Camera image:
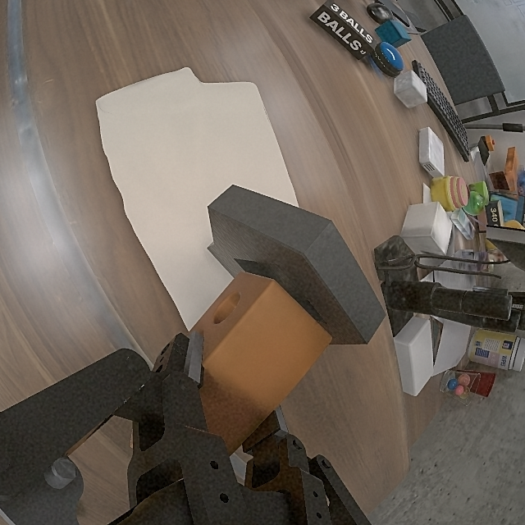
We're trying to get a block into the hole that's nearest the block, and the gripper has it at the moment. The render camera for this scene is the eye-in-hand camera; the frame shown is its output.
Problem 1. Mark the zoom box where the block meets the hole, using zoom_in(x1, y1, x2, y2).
zoom_in(170, 170, 430, 430)
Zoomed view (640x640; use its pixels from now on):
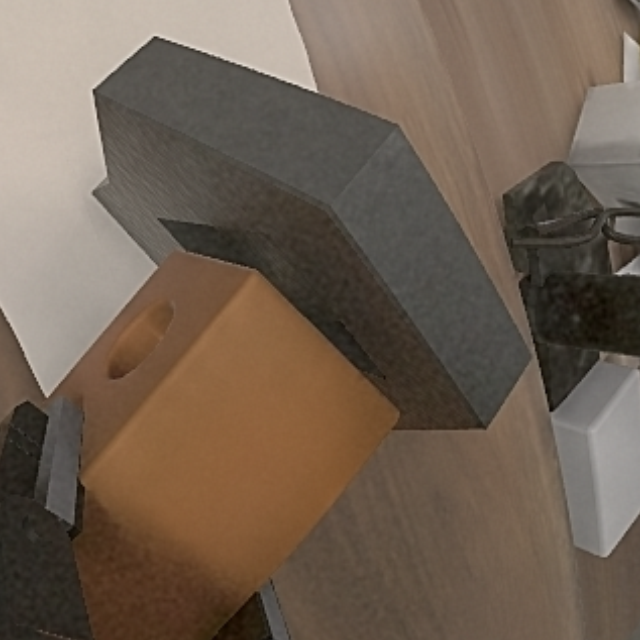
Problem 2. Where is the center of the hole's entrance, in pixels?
(261,292)
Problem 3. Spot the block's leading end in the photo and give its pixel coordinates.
(277,321)
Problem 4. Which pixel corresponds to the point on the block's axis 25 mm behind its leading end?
(198,412)
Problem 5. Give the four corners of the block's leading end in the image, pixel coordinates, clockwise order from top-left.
(174,246), (258,267), (405,414), (288,355)
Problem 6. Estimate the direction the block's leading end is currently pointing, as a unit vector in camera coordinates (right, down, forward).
[0.65, -0.73, 0.20]
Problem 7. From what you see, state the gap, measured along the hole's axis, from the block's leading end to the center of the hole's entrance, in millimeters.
5.6
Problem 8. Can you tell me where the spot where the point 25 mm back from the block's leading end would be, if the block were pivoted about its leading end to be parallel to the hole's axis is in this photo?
(198,412)
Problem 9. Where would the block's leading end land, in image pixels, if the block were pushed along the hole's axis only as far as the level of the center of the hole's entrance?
(293,302)
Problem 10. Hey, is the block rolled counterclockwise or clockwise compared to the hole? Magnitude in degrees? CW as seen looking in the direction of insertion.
7° counterclockwise
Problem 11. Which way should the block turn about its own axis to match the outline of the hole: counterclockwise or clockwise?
clockwise
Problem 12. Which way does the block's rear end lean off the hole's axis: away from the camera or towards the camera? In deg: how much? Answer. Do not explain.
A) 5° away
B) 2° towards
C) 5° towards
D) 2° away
A
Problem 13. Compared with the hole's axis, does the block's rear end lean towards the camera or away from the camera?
away
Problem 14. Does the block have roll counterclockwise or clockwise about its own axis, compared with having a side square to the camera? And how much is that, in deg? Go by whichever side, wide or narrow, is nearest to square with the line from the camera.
25° clockwise
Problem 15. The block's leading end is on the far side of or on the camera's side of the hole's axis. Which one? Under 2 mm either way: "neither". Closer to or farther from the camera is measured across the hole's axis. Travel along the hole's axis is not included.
camera's side
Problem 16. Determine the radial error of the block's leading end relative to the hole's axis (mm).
13.2
